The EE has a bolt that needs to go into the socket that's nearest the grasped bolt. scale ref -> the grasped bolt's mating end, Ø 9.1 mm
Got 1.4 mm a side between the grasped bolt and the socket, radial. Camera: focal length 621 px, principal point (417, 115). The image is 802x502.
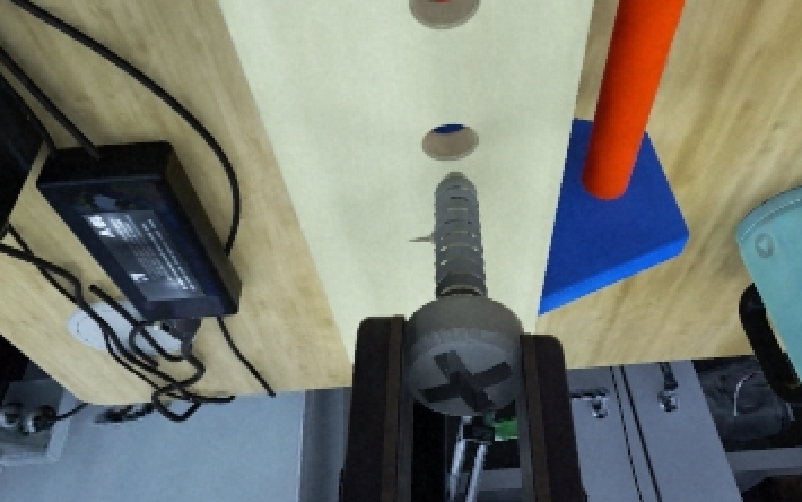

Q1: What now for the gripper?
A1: Tilt the bolt's back end 3° to the right and 17° away from the viewer, pivoting on its leading end. Then slide it straight in.

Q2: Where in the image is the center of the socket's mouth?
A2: (450, 143)

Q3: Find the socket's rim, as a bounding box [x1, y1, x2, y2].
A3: [423, 125, 476, 159]

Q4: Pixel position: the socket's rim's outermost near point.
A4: (447, 125)

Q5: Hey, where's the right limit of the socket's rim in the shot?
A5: (476, 139)

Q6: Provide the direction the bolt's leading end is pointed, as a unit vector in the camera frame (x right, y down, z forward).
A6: [0.02, -0.51, 0.86]

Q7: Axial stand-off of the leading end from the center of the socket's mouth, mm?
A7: 11.3 mm

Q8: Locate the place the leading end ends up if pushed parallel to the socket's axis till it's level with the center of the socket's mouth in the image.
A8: (450, 142)

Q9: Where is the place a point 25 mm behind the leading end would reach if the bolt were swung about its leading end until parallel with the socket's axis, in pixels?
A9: (469, 286)
